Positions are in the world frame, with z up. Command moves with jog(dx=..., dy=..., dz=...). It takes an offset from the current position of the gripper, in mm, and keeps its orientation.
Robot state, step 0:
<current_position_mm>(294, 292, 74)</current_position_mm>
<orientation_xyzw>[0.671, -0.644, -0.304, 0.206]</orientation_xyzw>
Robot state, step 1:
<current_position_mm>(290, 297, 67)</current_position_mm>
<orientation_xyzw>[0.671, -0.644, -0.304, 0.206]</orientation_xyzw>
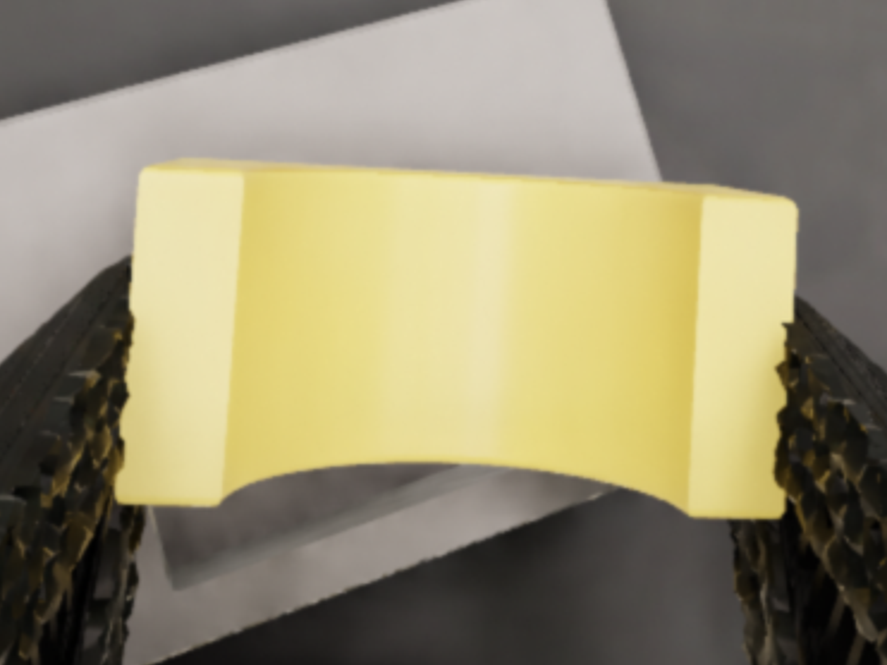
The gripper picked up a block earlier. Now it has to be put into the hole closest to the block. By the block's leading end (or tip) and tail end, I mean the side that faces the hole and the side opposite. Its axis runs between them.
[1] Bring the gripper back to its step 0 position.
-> jog(dx=4, dy=-5, dz=7)

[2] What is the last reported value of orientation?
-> [0.671, -0.644, -0.304, 0.206]
